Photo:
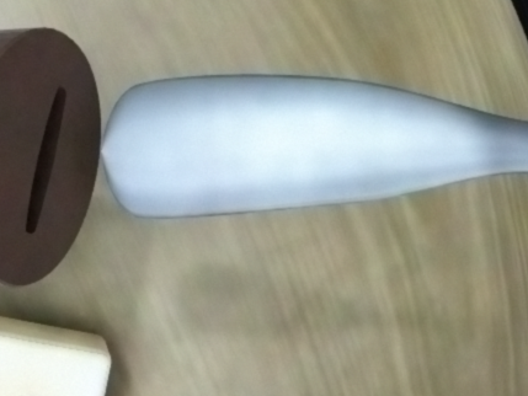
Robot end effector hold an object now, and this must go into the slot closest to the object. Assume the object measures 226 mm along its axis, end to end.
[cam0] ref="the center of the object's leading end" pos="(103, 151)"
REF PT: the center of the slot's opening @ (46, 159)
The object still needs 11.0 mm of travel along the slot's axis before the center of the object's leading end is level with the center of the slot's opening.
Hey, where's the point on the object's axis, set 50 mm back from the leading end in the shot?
(426, 146)
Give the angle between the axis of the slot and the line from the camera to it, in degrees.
60 deg
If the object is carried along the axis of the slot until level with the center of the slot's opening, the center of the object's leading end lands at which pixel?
(43, 145)
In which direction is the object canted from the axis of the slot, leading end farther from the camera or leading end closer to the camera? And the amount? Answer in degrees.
Closer, 4 deg
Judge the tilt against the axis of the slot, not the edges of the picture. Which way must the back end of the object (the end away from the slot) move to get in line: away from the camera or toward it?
Toward it
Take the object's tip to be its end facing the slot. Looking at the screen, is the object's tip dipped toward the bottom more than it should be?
Yes
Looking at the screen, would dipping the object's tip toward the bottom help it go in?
No
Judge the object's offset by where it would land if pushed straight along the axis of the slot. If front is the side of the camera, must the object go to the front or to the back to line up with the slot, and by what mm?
To the back, 1.6 mm.
